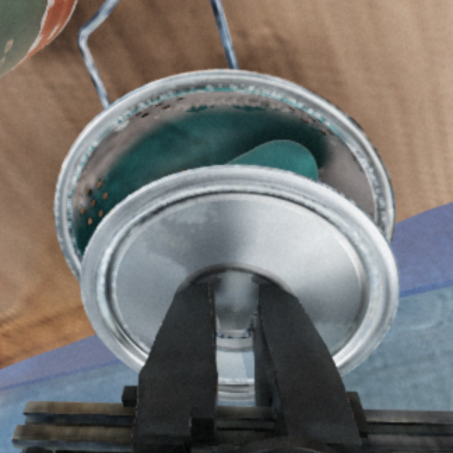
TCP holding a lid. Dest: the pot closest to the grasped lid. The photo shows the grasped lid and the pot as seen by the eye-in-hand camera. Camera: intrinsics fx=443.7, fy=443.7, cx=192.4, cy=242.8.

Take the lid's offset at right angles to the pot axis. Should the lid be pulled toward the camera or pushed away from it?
pulled
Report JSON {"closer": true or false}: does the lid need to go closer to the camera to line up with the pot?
{"closer": true}
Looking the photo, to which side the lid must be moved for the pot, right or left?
Left
